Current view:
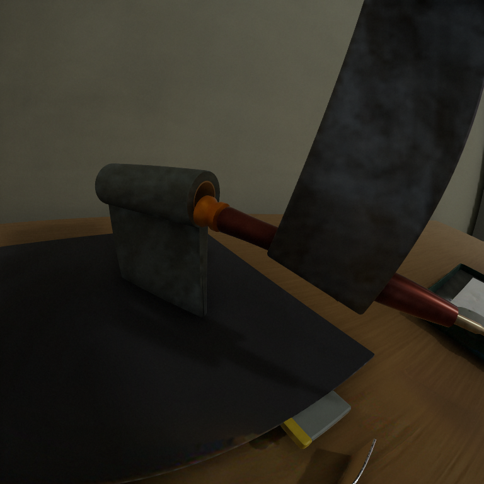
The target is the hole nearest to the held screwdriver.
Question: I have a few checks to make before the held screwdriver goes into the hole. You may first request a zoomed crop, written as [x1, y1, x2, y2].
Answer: [130, 100, 310, 280]
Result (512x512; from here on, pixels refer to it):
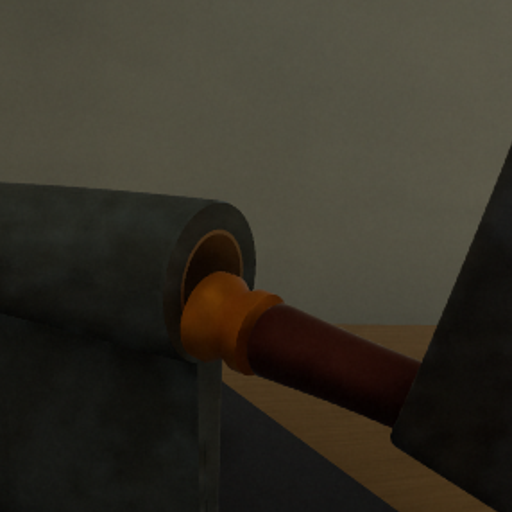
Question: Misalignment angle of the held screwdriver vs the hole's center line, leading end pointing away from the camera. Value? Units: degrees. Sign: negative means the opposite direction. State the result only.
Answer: +4
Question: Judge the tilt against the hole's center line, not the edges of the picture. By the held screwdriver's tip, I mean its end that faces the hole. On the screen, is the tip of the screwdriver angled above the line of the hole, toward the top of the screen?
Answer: Yes
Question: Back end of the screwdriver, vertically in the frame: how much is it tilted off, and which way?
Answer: 7°, down
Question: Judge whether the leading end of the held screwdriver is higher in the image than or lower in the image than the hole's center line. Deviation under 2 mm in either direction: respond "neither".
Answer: lower
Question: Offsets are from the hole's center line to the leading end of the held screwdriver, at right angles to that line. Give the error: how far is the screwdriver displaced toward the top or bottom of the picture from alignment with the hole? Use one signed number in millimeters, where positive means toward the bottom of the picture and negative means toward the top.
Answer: +4.0 mm
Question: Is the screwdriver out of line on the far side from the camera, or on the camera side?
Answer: On the camera side, 3.3 mm.
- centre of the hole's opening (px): [213, 283]
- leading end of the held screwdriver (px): [207, 313]
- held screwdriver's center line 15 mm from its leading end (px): [304, 352]
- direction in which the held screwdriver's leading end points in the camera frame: [-0.83, -0.37, 0.42]
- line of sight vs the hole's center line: 57°
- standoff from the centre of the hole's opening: 2.3 mm
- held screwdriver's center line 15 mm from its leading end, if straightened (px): [312, 337]
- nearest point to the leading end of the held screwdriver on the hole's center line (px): [227, 286]
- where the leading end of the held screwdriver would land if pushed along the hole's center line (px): [193, 310]
